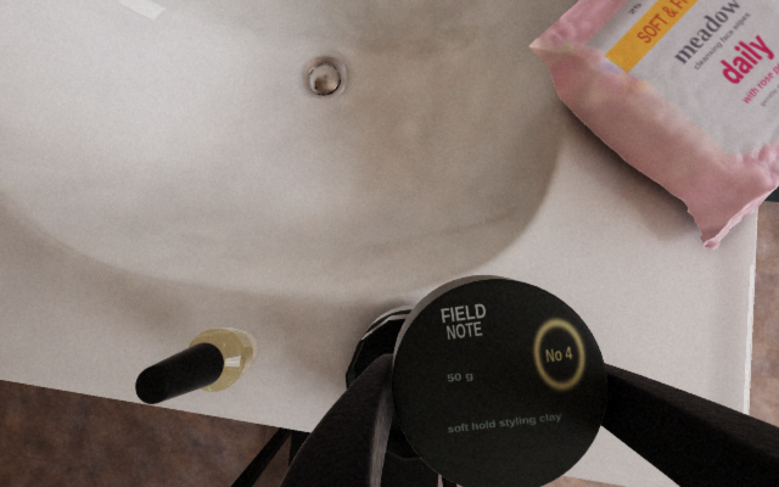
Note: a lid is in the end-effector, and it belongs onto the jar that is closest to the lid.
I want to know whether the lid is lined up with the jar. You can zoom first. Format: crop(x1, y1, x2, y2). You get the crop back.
crop(250, 57, 680, 487)
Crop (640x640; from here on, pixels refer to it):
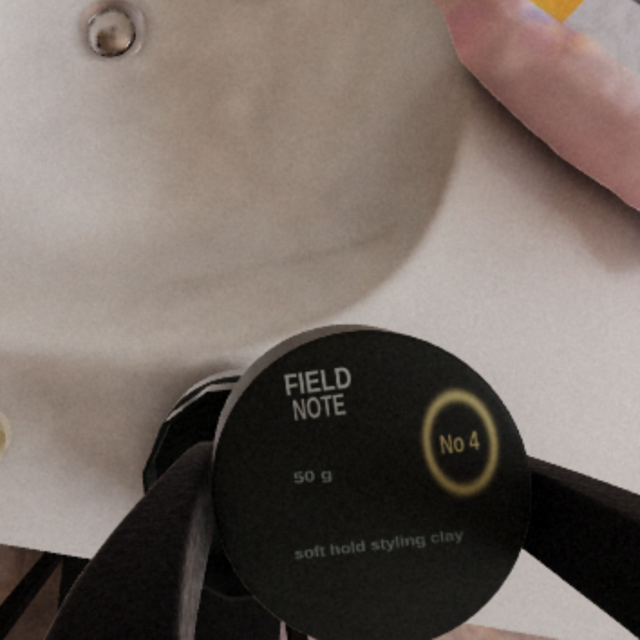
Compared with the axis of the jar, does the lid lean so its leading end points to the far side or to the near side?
near side
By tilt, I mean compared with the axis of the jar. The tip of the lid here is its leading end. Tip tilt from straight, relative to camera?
4° toward the camera.
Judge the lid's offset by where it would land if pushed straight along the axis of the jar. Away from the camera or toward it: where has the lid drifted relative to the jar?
Toward it
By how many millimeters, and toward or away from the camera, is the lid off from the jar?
7.4 mm toward the camera.
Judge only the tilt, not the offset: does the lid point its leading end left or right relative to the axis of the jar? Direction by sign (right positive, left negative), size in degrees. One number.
-1
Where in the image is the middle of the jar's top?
[244, 492]
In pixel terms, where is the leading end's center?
[348, 459]
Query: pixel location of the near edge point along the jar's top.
[212, 390]
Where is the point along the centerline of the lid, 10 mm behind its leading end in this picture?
[359, 474]
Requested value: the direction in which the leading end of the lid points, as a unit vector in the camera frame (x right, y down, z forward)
[0.03, 0.01, 1.00]
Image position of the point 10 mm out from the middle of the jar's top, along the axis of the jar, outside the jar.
[244, 505]
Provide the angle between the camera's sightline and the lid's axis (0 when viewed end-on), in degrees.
24
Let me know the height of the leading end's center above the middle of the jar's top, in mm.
21.3
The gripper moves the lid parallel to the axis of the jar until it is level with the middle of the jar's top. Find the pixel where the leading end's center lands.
[333, 439]
